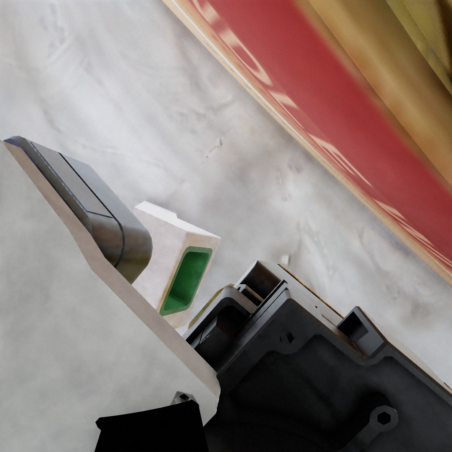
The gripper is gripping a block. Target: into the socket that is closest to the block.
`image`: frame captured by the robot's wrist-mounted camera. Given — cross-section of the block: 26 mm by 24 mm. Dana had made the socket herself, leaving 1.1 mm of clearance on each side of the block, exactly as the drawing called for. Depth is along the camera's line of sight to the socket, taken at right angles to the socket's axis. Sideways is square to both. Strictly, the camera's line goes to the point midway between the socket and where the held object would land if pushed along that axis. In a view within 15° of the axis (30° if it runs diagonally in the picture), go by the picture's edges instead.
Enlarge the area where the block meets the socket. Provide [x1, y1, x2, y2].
[130, 250, 270, 390]
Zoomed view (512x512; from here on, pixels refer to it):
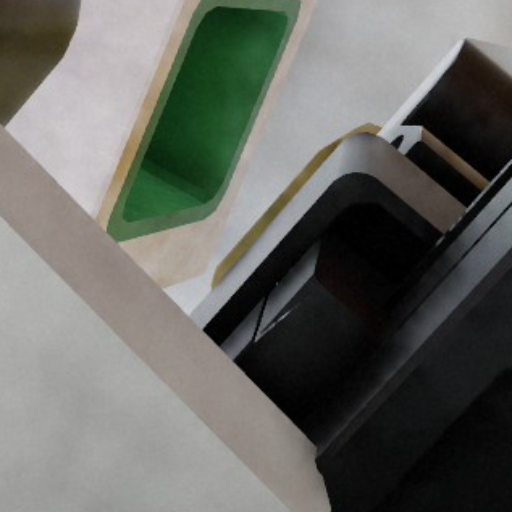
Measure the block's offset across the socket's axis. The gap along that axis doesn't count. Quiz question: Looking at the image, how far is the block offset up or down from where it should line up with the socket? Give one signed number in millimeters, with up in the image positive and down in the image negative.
-5 mm
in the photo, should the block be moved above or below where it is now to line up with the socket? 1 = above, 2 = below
1
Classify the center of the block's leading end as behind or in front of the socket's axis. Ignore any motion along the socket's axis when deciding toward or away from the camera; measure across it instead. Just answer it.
Behind
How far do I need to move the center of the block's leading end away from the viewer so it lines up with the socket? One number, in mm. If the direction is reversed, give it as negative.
-9
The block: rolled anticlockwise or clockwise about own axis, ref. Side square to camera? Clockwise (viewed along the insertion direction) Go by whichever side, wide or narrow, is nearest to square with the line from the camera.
Anticlockwise
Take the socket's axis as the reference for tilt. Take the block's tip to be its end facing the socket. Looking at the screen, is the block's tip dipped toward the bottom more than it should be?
No
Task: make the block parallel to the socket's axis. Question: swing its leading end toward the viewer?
No
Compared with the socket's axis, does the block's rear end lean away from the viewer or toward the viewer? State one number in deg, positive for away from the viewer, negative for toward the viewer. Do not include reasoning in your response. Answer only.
13
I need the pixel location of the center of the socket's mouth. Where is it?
(210, 111)
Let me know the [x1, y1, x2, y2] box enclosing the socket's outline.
[115, 5, 293, 225]
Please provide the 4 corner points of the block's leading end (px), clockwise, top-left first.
(327, 138), (368, 114), (254, 243), (197, 285)
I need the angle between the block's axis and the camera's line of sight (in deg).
86
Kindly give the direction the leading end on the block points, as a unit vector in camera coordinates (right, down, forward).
[-0.73, -0.66, 0.19]
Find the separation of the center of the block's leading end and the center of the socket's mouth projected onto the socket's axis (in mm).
11
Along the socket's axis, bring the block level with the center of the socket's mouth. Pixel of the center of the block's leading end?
(216, 157)
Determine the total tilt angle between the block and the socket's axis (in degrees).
21
